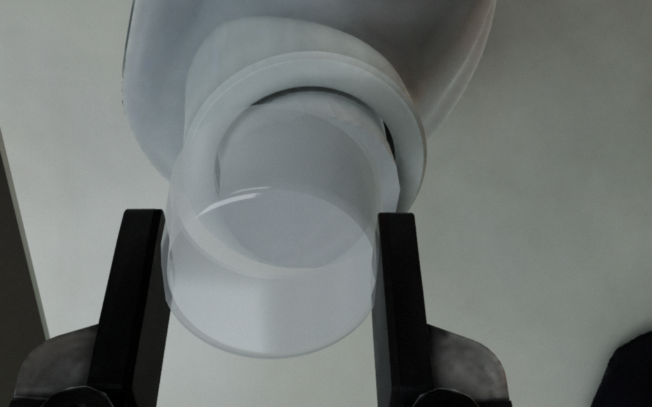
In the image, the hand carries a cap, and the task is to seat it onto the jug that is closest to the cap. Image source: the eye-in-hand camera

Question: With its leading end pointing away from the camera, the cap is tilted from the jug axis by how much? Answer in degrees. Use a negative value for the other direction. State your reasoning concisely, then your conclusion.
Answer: Leading end at (275, 197)
20 mm back along its center line: (272, 258)
If it were straight, that would be at (279, 253)
The difference has a component of 4.5 px further from the camera
At about 4.16 px/mm, that's 4.5 / 4.16 = 1.1 mm
Its rear end leans asin(1.1 / 20) = 3° that way, so its leading end points nearer to the camera
So: -3
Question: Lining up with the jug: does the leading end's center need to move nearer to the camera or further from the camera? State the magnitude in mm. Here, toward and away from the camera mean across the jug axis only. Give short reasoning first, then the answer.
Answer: Leading end at (275, 197), jug at (310, 197)
Gap along the axis ≈ 3.5 mm
Pushed straight on, it lands at (275, 188)
Its miss has a component of 11.6 px nearer to the camera
Scale that way ≈ 3.86 px/mm
Offset = 11.6 / 3.86 = 3.0 mm
So: further, 3.0 mm
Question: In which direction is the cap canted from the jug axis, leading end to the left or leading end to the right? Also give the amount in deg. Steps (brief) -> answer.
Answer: Leading end at (275, 197)
20 mm back along its center line: (272, 258)
If it were straight, that would be at (279, 253)
The difference has a component of 7.2 px to the left
At about 5.2 px/mm, that's 7.2 / 5.2 = 1.4 mm
Its rear end leans asin(1.4 / 20) = 4° that way, so its leading end points to the right
So: right, 4°
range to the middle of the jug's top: 17.2 cm
